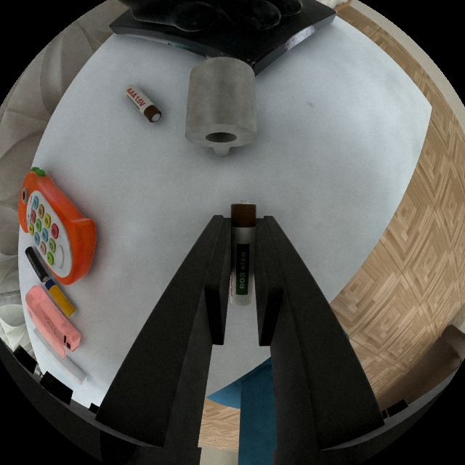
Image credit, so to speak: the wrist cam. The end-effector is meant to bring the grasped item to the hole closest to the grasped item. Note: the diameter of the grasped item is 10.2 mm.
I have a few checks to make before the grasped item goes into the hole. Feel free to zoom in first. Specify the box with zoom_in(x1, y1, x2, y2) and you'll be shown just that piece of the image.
zoom_in(170, 120, 370, 320)
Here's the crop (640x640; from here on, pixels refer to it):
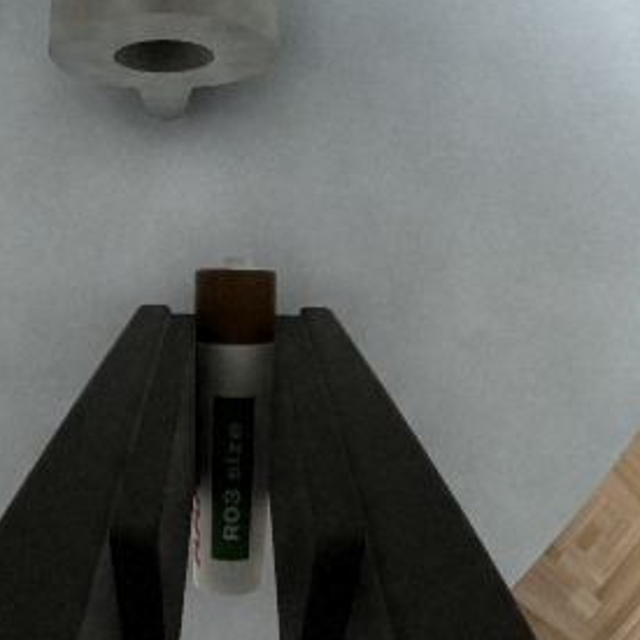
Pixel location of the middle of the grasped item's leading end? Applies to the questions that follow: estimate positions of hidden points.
(235, 257)
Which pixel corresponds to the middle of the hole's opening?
(164, 57)
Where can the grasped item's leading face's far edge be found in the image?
(233, 257)
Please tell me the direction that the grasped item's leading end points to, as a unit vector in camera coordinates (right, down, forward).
[0.01, -0.98, -0.19]
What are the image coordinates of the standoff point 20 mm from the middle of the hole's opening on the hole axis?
(163, 205)
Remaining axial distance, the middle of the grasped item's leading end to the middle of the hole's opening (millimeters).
27 mm
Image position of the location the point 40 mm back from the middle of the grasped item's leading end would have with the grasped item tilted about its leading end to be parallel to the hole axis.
(232, 555)
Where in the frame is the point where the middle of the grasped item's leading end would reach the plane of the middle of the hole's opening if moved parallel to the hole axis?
(234, 48)
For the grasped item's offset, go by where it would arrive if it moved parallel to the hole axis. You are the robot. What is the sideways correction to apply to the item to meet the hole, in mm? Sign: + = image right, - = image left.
-9 mm
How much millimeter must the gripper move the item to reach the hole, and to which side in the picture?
9 mm to the left
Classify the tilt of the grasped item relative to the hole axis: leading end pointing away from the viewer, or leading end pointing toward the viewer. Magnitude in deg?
Toward, 0.6 degrees
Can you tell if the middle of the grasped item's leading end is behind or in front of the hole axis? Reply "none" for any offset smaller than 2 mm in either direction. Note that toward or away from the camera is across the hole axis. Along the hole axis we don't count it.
In front
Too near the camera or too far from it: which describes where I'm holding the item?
Too near the camera.
